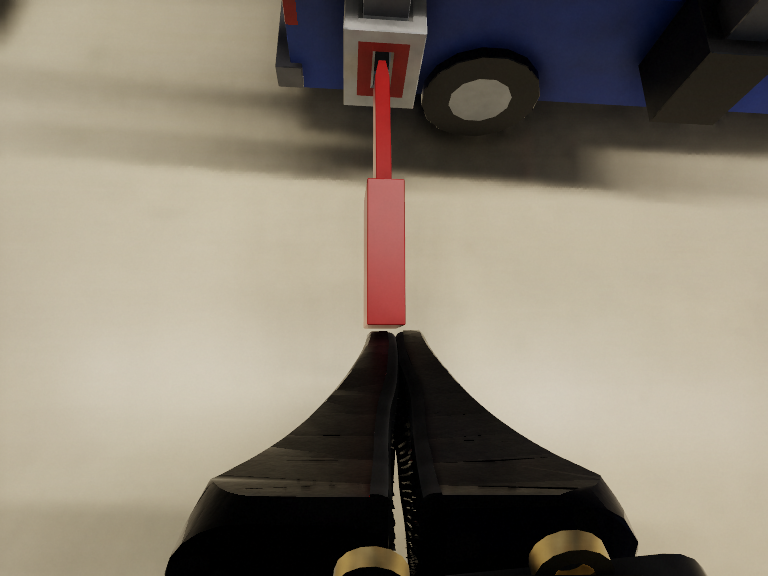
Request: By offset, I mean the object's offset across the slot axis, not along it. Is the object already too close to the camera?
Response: Yes

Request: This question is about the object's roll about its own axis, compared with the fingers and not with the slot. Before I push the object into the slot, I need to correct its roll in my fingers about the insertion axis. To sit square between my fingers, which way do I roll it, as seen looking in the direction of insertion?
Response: Counterclockwise

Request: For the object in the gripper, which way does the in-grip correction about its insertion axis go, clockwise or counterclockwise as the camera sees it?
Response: counterclockwise

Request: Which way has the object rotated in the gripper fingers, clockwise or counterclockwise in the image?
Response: Clockwise

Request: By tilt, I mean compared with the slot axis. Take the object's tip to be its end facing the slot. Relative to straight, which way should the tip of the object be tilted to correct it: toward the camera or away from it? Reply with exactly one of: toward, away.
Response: away

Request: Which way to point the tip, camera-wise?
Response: Away from the camera.
